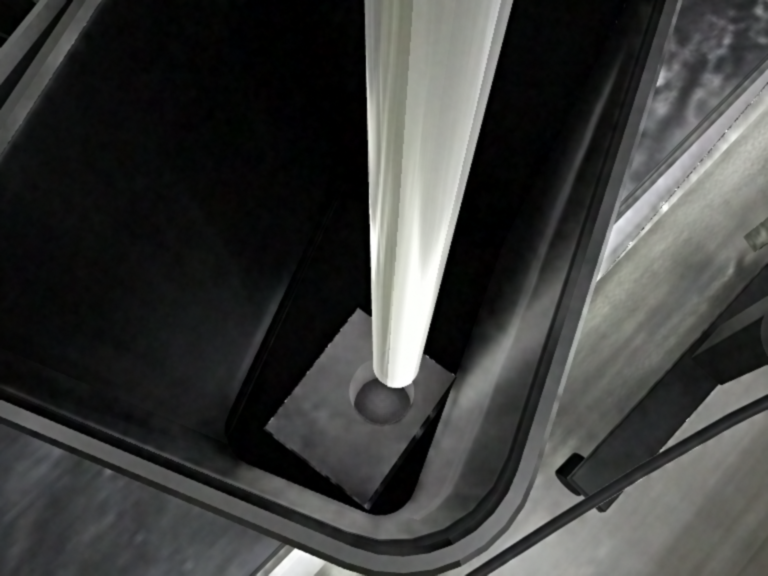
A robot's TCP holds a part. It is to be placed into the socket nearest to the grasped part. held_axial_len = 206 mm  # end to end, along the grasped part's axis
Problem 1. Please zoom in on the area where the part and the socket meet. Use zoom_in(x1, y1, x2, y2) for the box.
zoom_in(290, 310, 480, 500)
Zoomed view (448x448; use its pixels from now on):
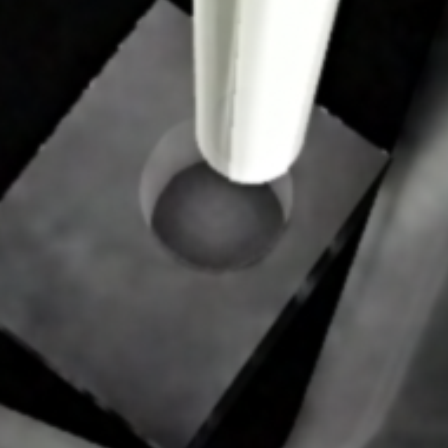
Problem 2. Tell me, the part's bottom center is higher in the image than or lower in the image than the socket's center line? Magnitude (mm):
Higher, 5.7 mm
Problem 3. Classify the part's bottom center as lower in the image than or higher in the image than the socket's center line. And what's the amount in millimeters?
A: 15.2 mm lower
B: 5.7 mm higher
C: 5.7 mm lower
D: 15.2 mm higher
B
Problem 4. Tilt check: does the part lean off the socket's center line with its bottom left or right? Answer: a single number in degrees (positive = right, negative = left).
-0.9
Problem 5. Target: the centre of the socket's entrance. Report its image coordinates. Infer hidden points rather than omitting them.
(216, 191)
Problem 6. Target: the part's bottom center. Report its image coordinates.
(250, 129)
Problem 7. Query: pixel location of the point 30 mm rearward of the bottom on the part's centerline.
(260, 37)
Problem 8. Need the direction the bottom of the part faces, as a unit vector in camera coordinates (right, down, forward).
[-0.01, 0.34, 0.94]
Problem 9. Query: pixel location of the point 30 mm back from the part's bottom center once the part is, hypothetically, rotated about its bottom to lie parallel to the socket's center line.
(254, 39)
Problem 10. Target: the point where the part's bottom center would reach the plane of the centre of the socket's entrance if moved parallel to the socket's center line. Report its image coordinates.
(250, 129)
